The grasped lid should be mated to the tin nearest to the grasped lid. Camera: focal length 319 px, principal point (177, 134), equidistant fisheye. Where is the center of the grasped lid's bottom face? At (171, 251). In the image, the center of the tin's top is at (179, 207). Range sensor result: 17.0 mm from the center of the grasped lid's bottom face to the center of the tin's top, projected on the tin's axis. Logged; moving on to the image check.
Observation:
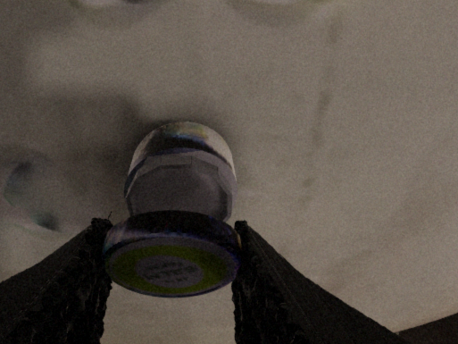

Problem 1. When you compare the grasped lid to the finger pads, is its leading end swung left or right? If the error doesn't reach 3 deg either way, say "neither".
neither
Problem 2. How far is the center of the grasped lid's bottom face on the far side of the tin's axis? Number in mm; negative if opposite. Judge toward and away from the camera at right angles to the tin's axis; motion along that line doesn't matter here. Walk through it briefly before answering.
Leading end at (171, 251), tin at (179, 207)
Gap along the axis ≈ 17.0 mm
Pushed straight on, it lands at (174, 212)
Its miss has a component of 5.5 px away from the camera
Scale that way ≈ 2.18 px/mm
Offset = 5.5 / 2.18 = 2.5 mm
Answer: 2.5
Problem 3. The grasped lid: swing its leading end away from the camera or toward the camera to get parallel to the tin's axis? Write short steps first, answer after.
Leading end at (171, 251)
10 mm back along its center line: (170, 282)
If it were straight, that would be at (169, 279)
The difference has a component of 2.9 px away from the camera
At about 1.98 px/mm, that's 2.9 / 1.98 = 1.5 mm
Its back end leans asin(1.5 / 10) = 9° that way, so its leading end points toward the camera
Answer: away
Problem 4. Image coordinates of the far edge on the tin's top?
(176, 242)
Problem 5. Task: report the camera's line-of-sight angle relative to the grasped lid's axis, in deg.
59
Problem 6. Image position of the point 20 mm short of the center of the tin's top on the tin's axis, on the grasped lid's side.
(176, 254)
